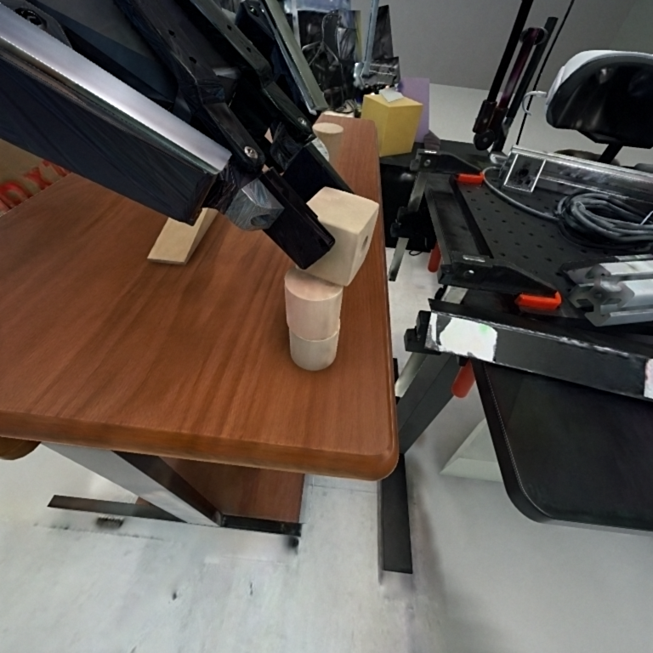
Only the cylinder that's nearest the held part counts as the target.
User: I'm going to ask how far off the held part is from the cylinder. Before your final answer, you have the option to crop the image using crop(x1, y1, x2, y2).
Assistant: crop(240, 170, 410, 340)
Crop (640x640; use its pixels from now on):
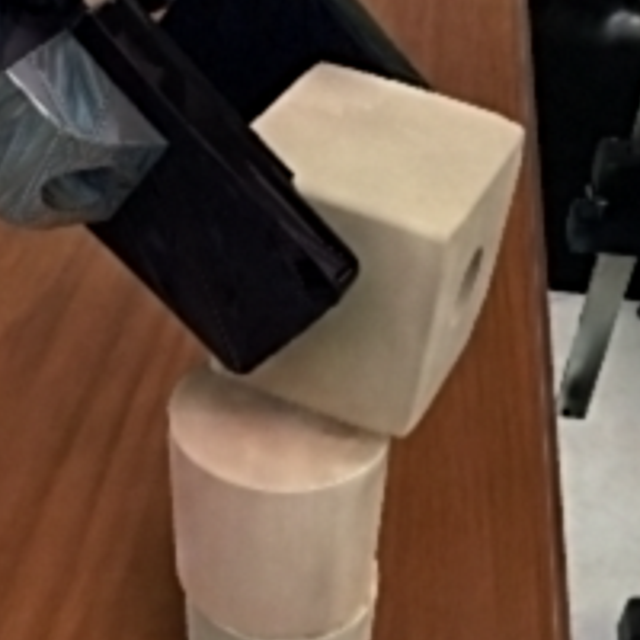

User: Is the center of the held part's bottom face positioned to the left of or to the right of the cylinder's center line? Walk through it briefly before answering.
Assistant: Leading end at [348, 347], cylinder at [280, 411]
Gap along the axis ≈ 2.1 mm
Pushed straight on, it lands at [346, 360]
Its miss has a component of 61.4 px to the right
Scale that way ≈ 7.54 px/mm
Offset = 61.4 / 7.54 = 8.1 mm
Answer: Right

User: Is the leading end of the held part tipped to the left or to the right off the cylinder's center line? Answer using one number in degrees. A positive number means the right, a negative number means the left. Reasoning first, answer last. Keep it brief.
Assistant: Leading end at [348, 347]
20 mm back along its center line: [368, 214]
If it were straight, that would be at [363, 212]
The difference has a component of 6.0 px to the right
At about 8.25 px/mm, that's 6.0 / 8.25 = 0.7 mm
Its top leans asin(0.7 / 20) = 2° that way, so its leading end points to the left
Answer: -2

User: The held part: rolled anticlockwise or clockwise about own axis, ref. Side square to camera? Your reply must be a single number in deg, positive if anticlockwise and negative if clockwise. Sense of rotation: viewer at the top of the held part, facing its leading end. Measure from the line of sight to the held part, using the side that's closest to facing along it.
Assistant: -17

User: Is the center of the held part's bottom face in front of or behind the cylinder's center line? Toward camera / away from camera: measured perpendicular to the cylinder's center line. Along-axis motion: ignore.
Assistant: Behind

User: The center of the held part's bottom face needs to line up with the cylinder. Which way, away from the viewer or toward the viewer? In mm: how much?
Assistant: Toward, 11.9 mm
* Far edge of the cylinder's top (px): [288, 342]
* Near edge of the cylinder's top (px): [271, 490]
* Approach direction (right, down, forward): [-0.08, 0.65, 0.75]
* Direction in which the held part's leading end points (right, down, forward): [-0.11, 0.64, 0.76]
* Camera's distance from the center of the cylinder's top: 14.5 cm
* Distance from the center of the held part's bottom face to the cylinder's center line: 14.4 mm
